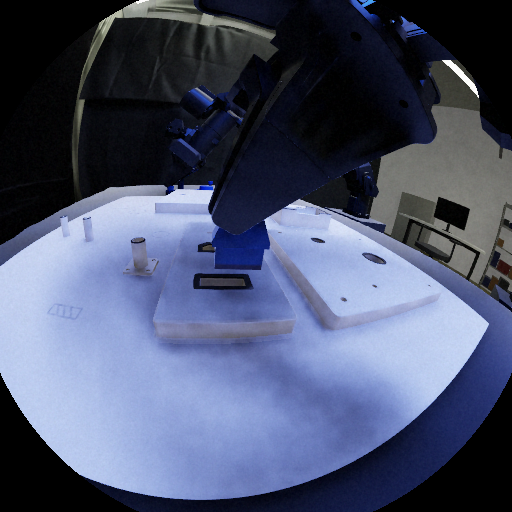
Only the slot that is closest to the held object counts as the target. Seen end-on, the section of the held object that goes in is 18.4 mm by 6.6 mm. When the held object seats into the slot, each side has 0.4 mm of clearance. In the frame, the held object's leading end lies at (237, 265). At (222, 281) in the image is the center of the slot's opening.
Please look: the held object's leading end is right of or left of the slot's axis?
right
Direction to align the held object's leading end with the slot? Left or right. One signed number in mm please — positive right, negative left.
-5.6
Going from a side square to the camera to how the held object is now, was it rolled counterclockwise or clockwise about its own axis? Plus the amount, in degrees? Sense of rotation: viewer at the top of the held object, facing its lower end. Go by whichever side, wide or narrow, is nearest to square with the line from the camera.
10 degrees counterclockwise
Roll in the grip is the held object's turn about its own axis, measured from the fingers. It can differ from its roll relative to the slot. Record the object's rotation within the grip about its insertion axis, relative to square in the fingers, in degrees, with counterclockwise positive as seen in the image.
-6°
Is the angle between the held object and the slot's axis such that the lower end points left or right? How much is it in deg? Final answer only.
1 degree left
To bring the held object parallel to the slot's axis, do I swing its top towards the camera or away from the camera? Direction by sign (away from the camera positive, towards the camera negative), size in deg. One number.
-1
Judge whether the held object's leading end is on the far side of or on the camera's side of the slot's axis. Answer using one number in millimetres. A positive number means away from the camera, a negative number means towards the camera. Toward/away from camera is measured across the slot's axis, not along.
-0.6
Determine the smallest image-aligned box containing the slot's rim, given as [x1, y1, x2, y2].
[199, 276, 246, 286]
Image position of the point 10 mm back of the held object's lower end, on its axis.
(239, 242)
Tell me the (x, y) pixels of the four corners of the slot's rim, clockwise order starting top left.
(199, 276), (243, 276), (246, 286), (199, 285)
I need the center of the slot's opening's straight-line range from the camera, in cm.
8.3 cm
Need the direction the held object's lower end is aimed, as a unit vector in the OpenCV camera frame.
[-0.14, 0.91, 0.40]
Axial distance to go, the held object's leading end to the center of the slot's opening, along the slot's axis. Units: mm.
8.3 mm
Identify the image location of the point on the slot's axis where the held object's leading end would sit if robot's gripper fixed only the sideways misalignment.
(223, 263)
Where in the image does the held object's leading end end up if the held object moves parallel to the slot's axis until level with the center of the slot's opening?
(235, 282)
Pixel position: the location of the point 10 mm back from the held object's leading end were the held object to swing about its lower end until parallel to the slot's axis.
(239, 242)
